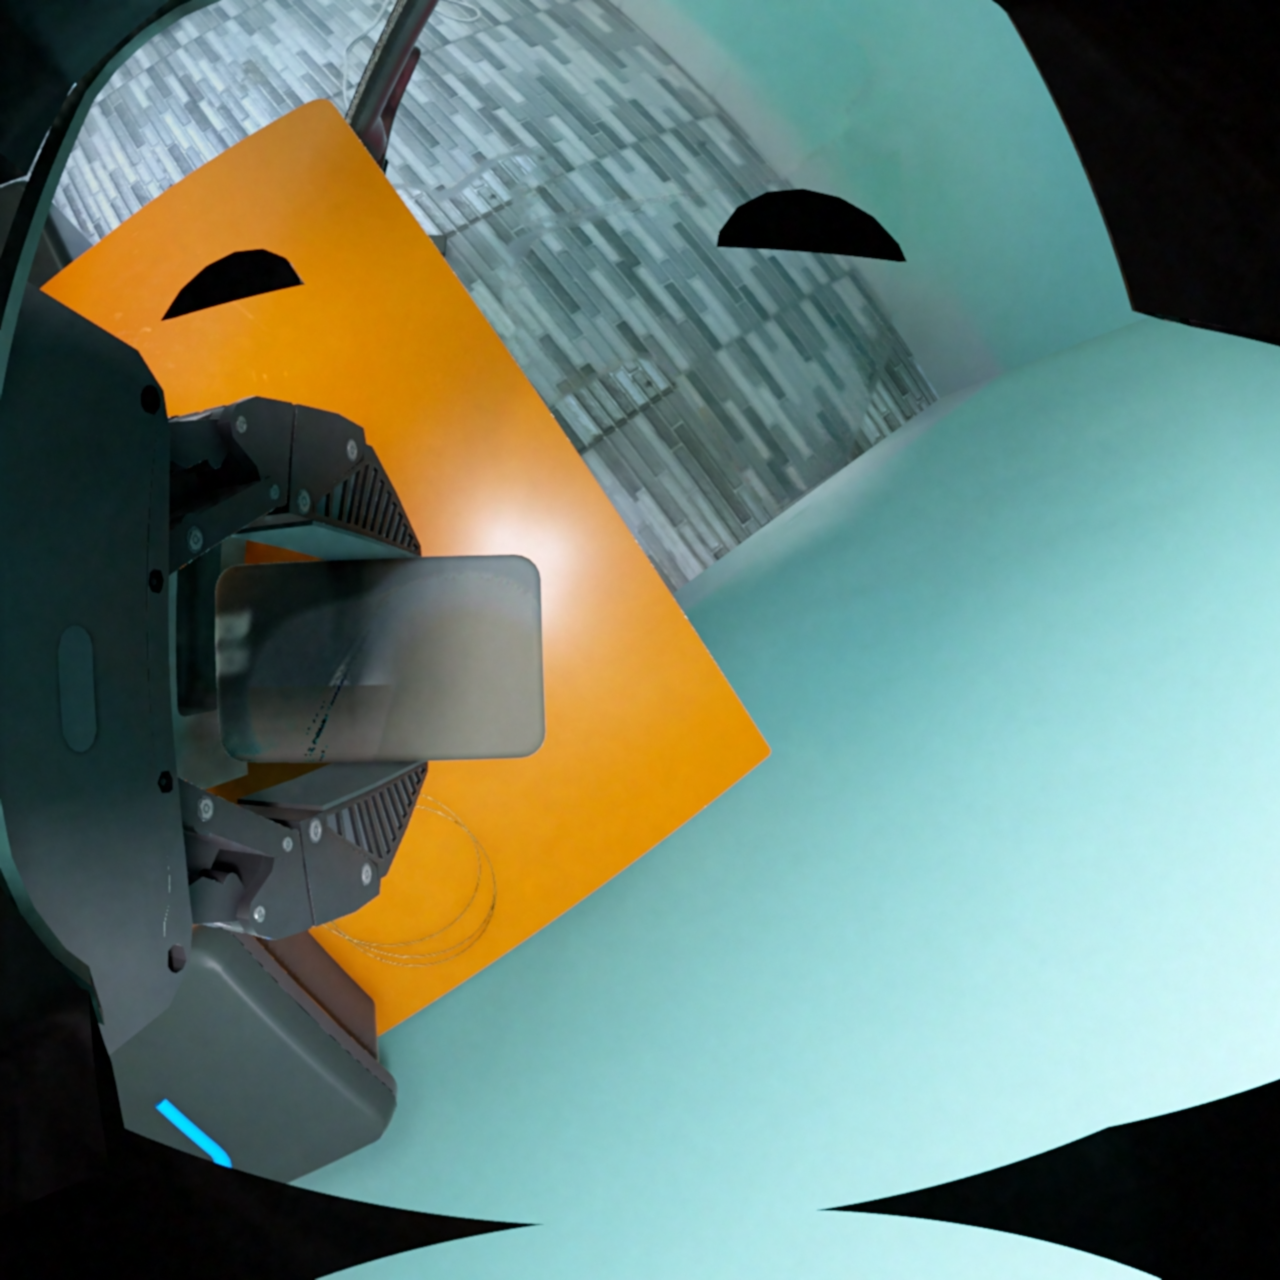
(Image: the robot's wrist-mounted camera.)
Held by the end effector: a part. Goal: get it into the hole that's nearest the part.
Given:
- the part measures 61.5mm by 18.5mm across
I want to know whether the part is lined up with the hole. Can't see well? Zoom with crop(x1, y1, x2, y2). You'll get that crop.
crop(90, 330, 690, 930)
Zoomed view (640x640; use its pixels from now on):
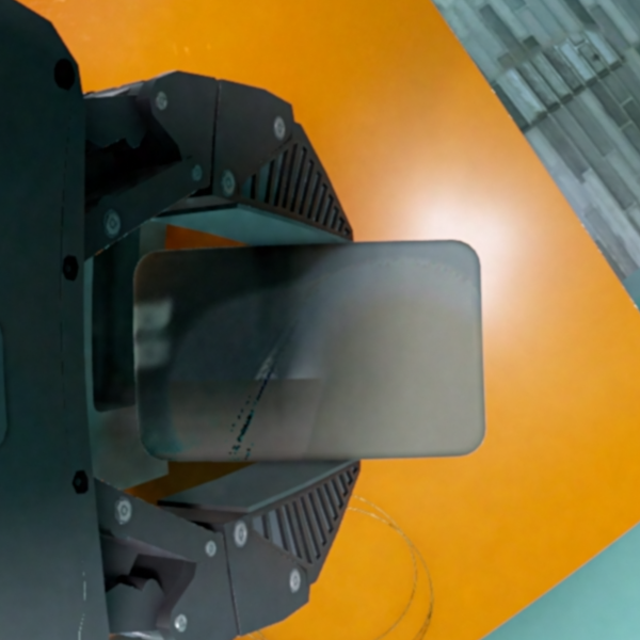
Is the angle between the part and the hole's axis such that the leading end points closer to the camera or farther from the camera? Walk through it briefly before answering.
If it were straight, the part would be seen about 49° from end-on
It's seen about 64° from end-on
Its tail end leans 64 - 49 = 15° farther from the camera, so its leading end points closer to the camera
Answer: Closer
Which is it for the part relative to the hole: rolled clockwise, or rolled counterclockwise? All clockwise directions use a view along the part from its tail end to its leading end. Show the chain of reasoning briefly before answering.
Across its leading end, its midline runs from (143, 265) to (148, 446)
Matched to the hole, that would run from (141, 264) to (150, 445)
So it's rolled about 3° clockwise
Answer: Clockwise
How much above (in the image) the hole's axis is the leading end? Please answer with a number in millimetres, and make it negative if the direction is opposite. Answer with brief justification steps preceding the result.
Leading end at (143, 355), hole at (115, 304)
Gap along the axis ≈ 13.4 mm
Pushed straight in, it lands at (113, 353)
Its miss has a component of 49.4 px down in the image
Scale that way ≈ 3.23 px/mm
Offset = 49.4 / 3.23 = 15.3 mm
Answer: -15.3
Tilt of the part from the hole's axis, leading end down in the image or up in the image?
Down
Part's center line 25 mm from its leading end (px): (217, 354)
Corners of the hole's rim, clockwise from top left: (96, 195), (142, 203), (138, 404), (93, 413)
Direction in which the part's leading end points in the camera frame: [-0.98, 0.03, -0.19]
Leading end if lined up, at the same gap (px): (145, 305)
